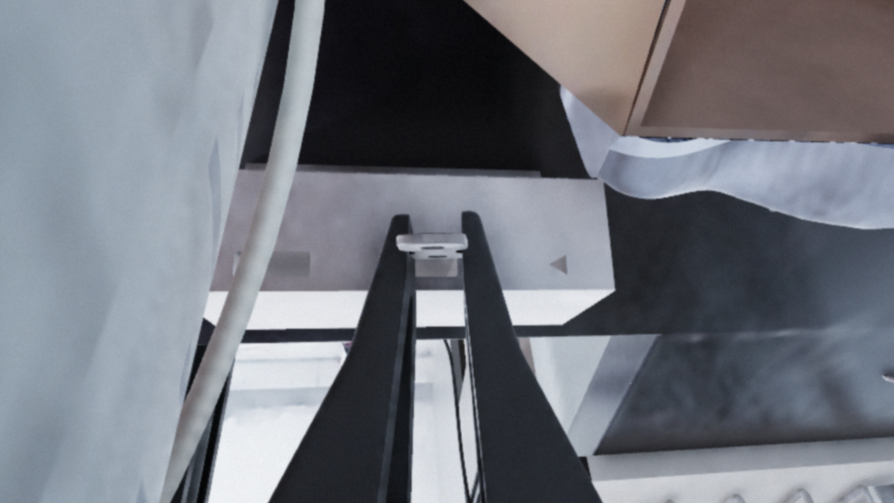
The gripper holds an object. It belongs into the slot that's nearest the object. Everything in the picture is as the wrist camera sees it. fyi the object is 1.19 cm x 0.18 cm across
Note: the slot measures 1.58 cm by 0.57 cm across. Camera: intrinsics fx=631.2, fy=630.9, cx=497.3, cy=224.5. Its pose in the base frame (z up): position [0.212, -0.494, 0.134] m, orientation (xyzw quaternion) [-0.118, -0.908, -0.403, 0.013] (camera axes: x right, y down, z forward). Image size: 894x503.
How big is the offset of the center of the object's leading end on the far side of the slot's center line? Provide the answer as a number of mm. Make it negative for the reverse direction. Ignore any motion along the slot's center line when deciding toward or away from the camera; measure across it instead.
2
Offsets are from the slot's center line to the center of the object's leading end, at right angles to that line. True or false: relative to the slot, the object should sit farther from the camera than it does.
False
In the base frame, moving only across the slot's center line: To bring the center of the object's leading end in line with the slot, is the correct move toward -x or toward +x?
+x
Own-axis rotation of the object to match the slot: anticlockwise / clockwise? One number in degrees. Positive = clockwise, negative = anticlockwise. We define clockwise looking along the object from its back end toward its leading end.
1
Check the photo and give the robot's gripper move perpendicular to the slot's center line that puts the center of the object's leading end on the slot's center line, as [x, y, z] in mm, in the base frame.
[3.2, -0.8, 0.8]
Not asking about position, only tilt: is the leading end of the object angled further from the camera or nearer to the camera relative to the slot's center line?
further
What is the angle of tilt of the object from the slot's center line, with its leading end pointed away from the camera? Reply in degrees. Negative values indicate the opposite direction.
14
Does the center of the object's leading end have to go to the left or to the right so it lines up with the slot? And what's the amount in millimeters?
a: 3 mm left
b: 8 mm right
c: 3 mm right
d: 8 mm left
a
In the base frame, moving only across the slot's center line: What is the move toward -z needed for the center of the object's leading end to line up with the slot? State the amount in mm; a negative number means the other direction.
-1
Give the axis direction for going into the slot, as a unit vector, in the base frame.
[0.31, 0.86, -0.42]
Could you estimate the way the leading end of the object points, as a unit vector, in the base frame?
[0.15, 0.79, -0.59]
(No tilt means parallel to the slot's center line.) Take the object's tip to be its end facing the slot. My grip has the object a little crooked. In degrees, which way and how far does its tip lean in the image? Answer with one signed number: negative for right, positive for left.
-3°
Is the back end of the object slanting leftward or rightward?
It slants leftward.
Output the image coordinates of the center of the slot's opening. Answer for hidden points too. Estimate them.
[422, 264]
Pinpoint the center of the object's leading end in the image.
[438, 254]
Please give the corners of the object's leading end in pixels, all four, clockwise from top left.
[415, 251], [462, 250], [462, 258], [415, 259]
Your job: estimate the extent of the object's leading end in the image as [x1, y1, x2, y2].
[415, 250, 462, 259]
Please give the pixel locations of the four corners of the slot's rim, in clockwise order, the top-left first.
[387, 252], [457, 252], [457, 276], [386, 276]
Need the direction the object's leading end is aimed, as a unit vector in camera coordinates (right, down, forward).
[-0.06, 0.11, 0.99]
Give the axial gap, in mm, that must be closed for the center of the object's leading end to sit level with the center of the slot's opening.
5 mm
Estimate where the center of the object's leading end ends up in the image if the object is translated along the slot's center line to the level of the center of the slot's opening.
[436, 260]
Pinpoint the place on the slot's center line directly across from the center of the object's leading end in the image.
[423, 258]
